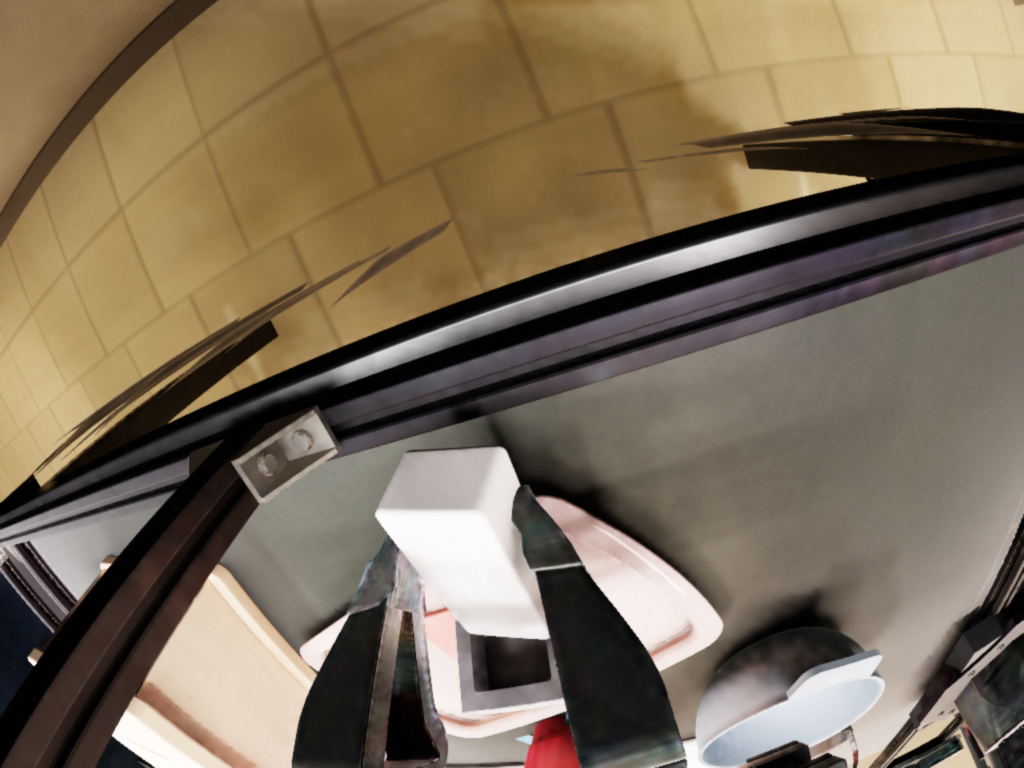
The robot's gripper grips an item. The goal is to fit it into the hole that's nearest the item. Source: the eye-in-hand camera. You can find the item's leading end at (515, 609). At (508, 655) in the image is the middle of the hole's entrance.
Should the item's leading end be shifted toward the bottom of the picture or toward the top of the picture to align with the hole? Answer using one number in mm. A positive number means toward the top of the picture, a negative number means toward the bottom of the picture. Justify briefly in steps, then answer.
Leading end at (515, 609), hole at (508, 655)
Gap along the axis ≈ 7.3 mm
Pushed straight in, it lands at (524, 612)
Its miss has a component of 46.2 px toward the top of the picture
Scale that way ≈ 2.58 px/mm
Offset = 46.2 / 2.58 = 17.9 mm
Answer: -17.9

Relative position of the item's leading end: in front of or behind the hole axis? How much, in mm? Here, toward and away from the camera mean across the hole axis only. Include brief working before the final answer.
Leading end at (515, 609), hole at (508, 655)
Gap along the axis ≈ 7.3 mm
Pushed straight in, it lands at (524, 612)
Its miss has a component of 2.6 px toward the viewer
Scale that way ≈ 2.33 px/mm
Offset = 2.6 / 2.33 = 1.1 mm
Answer: In front, 1.1 mm

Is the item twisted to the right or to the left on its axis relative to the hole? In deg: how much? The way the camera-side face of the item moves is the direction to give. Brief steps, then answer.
Across its leading end, its midline runs from (476, 606) to (556, 610)
Matched to the hole, that would run from (474, 614) to (556, 602)
So it's rolled about 13° to the left
Answer: Left, 13 degrees

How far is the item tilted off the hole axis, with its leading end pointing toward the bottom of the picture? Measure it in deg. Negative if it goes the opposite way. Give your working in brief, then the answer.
Leading end at (515, 609)
50 mm back along its center line: (467, 530)
If it were straight, that would be at (430, 573)
The difference has a component of 53.4 px toward the top of the picture
At about 3.43 px/mm, that's 53.4 / 3.43 = 15.6 mm
Its tail end leans asin(15.6 / 50) = 18° that way, so its leading end points toward the bottom of the picture
Answer: 18

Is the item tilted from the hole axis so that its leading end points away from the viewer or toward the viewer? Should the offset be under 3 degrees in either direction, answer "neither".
Away

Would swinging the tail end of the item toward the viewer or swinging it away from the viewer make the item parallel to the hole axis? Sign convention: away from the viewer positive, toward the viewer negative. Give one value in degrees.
6

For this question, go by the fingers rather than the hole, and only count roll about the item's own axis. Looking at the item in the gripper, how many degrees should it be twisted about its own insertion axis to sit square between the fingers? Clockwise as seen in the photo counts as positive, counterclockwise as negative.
-16°

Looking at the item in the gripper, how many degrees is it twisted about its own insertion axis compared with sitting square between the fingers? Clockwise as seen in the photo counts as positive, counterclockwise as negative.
16°
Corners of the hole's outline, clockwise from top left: (469, 632), (542, 615), (552, 680), (474, 692)
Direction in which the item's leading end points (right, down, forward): [0.28, 0.79, 0.54]
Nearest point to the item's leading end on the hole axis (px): (498, 653)
